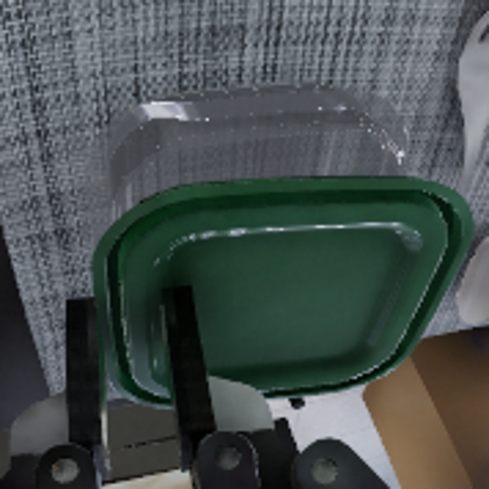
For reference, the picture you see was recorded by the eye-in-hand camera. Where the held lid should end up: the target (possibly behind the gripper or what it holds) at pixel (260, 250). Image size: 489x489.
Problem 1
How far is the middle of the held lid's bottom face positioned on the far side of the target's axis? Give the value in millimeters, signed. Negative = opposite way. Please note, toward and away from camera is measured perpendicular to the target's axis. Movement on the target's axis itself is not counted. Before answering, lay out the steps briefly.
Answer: Leading end at [276, 300], target at [260, 250]
Gap along the axis ≈ 23.3 mm
Pushed straight on, it lands at [249, 237]
Its miss has a component of 16.2 px toward the camera
Scale that way ≈ 2.35 px/mm
Offset = 16.2 / 2.35 = 6.9 mm
Answer: -6.9

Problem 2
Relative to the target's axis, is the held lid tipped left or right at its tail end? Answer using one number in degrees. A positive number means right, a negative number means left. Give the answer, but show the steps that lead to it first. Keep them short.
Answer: Leading end at [276, 300]
10 mm back along its center line: [284, 332]
If it were straight, that would be at [289, 330]
The difference has a component of 4.8 px left
At about 4.06 px/mm, that's 4.8 / 4.06 = 1.2 mm
Its tail end leans asin(1.2 / 10) = 7° that way, so its leading end points right
Answer: -7

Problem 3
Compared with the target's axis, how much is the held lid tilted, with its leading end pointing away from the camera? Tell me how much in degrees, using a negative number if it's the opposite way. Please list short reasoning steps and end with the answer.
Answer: If it were straight, the held lid would be seen about 54° from end-on
It's seen about 55° from end-on
Its tail end leans 55 - 54 = 1° away from the camera, so its leading end points toward the camera
Answer: -1

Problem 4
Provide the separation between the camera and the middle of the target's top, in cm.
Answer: 18.5 cm

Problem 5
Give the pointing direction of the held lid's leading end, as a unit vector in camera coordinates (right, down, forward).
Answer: [-0.13, -0.83, 0.55]
